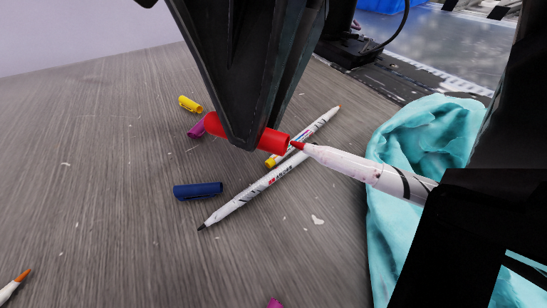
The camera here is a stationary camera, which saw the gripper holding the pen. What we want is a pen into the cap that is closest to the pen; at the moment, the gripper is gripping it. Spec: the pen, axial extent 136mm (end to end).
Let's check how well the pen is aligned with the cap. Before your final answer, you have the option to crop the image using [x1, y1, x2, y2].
[270, 90, 370, 190]
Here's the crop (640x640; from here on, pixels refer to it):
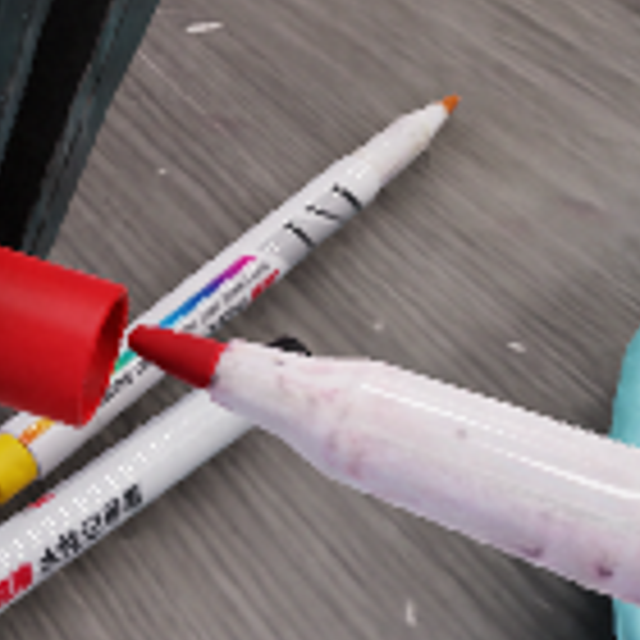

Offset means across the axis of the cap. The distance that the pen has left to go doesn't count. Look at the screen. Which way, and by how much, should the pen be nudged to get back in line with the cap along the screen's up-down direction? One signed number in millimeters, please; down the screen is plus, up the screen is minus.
+2 mm

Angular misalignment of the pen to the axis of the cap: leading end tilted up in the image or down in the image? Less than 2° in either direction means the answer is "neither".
up

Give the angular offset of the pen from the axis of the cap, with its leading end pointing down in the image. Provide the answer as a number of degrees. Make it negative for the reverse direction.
-4

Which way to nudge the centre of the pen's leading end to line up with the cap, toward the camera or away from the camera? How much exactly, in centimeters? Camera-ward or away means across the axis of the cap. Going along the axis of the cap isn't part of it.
0.1 cm away
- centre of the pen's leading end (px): (128, 334)
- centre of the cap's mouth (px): (104, 359)
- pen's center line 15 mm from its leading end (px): (335, 413)
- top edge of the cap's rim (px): (124, 298)
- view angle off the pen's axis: 72°
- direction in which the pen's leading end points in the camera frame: [-0.86, -0.36, 0.37]
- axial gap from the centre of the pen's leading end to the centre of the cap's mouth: 0.1 cm
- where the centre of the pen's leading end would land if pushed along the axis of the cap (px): (110, 329)
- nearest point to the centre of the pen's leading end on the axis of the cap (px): (122, 365)
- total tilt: 9°
